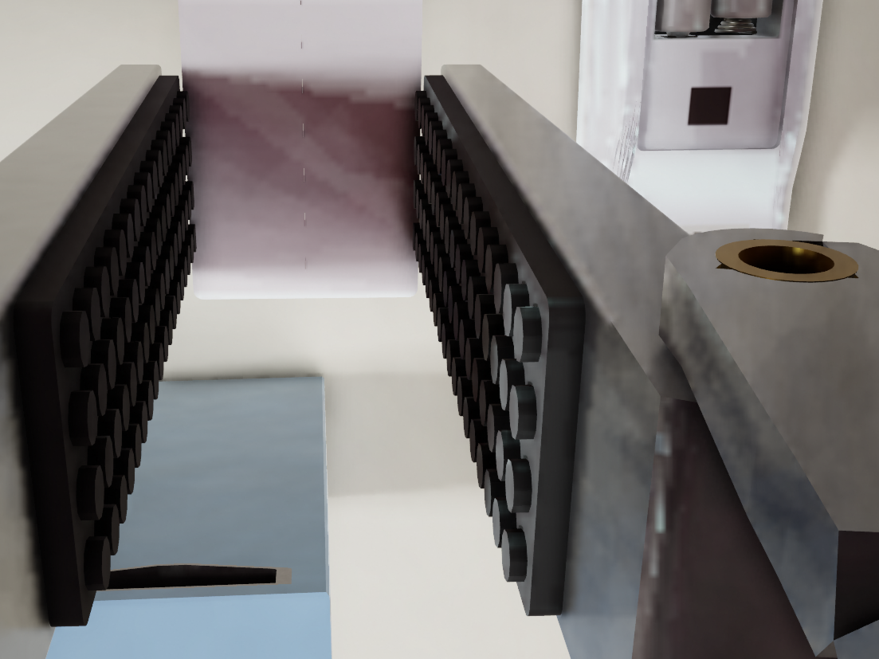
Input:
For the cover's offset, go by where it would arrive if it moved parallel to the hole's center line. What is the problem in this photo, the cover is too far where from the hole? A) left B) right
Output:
B
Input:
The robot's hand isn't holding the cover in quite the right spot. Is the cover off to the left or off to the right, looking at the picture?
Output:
It's off to the right.
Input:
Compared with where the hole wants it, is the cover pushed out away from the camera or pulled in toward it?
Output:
Pulled in
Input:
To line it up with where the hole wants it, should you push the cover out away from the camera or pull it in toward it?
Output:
Push out
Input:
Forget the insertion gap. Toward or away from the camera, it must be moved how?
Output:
Away from the camera
